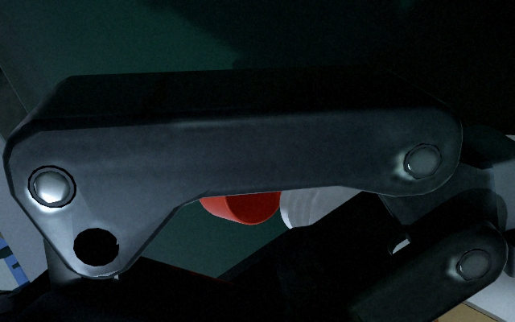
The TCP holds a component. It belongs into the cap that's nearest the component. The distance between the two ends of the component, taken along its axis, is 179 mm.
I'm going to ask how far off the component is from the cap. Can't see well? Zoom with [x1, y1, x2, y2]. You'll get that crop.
[170, 70, 370, 270]
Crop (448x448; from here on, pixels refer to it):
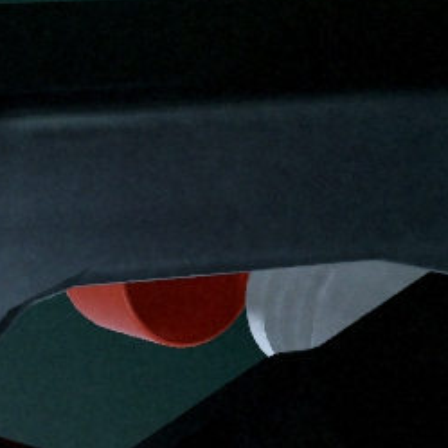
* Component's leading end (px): (304, 283)
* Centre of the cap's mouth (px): (194, 254)
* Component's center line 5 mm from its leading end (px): (326, 292)
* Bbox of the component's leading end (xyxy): [240, 205, 364, 359]
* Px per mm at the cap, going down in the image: 6.5
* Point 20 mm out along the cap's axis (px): (284, 270)
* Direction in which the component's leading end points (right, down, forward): [-0.56, -0.21, 0.80]
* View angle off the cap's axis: 40 degrees
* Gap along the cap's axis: 15.3 mm
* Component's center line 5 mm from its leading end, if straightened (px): (328, 287)
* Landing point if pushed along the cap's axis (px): (236, 270)
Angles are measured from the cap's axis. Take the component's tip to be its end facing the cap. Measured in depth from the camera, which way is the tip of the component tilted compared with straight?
Away from the camera
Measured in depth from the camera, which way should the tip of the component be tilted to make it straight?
Toward the camera
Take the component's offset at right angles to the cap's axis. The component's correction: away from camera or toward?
Toward the camera.
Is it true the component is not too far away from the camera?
No
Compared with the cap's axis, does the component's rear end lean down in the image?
Yes
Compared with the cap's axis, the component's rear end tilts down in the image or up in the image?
Down
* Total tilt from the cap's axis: 9 degrees
